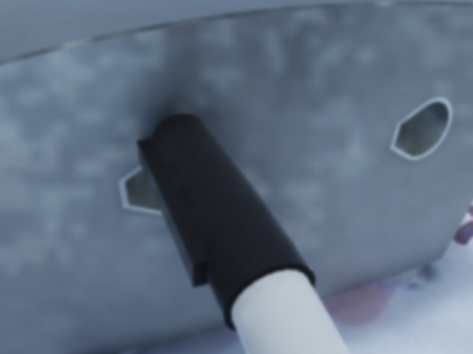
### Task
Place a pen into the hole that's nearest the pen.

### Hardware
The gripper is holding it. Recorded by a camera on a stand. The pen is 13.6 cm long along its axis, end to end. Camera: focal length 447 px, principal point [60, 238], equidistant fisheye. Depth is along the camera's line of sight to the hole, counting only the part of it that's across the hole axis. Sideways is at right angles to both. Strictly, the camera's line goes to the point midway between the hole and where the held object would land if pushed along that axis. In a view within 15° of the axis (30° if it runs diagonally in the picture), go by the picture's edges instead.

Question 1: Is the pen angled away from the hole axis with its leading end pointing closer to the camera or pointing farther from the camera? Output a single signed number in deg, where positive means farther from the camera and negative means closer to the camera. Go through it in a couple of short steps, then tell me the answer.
Leading end at [172, 140]
30 mm back along its center line: [248, 276]
If it were straight, that would be at [241, 292]
The difference has a component of 11.1 px closer to the camera
At about 4.47 px/mm, that's 11.1 / 4.47 = 2.5 mm
Its back end leans asin(2.5 / 30) = 5° that way, so its leading end points farther from the camera
=> +5

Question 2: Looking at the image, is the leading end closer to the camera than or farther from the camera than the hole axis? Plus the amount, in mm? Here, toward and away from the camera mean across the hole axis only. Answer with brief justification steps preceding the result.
Leading end at [172, 140], hole at [171, 183]
Gap along the axis ≈ 1.9 mm
Pushed straight in, it lands at [168, 133]
Its miss has a component of 46.3 px closer to the camera
Scale that way ≈ 4.39 px/mm
Offset = 46.3 / 4.39 = 10.5 mm
=> 10.5 mm closer

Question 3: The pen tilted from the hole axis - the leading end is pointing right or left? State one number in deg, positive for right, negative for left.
-3
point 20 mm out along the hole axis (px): [207, 269]
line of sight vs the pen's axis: 35 deg
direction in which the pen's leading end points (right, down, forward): [-0.10, -0.66, 0.75]
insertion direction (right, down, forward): [-0.10, -0.73, 0.68]
